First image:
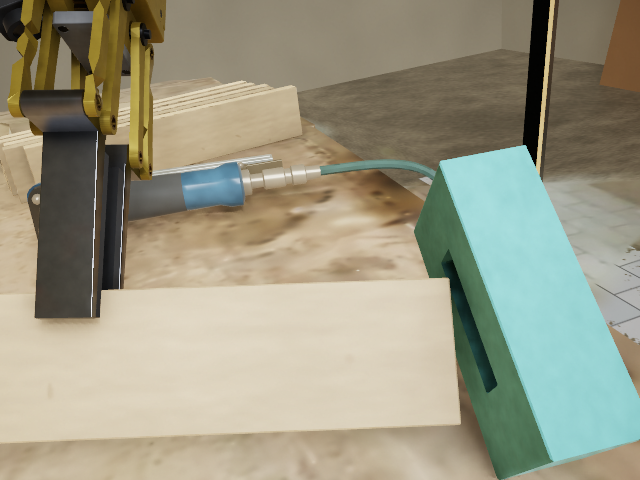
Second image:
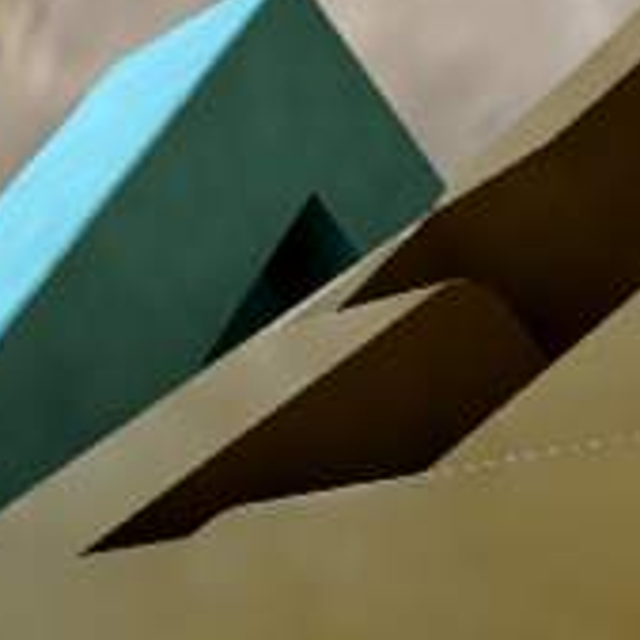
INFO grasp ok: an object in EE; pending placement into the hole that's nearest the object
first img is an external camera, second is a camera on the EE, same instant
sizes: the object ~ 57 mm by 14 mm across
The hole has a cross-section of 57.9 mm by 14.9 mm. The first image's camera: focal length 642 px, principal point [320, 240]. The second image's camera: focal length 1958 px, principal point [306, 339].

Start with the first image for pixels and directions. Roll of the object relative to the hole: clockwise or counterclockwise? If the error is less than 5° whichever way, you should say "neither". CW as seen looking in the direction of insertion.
Clockwise
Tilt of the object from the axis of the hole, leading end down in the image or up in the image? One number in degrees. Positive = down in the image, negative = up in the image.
10.5
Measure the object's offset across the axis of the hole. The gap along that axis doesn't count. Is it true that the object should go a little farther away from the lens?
No
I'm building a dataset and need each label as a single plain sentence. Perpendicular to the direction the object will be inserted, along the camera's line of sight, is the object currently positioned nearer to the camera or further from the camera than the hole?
It is positioned further from the camera.
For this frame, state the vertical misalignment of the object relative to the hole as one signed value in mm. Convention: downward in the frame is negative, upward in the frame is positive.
-10 mm
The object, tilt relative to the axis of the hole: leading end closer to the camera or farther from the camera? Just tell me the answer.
Closer
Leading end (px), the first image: [451, 350]
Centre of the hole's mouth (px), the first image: [467, 319]
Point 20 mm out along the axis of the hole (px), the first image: [420, 330]
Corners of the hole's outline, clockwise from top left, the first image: [448, 248], [497, 385], [487, 394], [441, 262]
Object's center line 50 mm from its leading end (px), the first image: [327, 354]
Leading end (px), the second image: [369, 318]
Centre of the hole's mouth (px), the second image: [271, 352]
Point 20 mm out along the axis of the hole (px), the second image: [392, 298]
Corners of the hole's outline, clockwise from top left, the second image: [312, 190], [373, 273], [224, 540], [148, 447]
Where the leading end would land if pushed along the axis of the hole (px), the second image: [318, 340]
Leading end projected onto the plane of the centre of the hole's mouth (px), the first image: [472, 345]
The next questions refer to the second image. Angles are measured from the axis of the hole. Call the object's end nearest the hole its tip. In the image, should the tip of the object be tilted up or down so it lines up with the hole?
down
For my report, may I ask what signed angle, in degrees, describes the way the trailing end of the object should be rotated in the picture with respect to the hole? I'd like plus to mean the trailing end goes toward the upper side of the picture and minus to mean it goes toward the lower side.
+6.3°
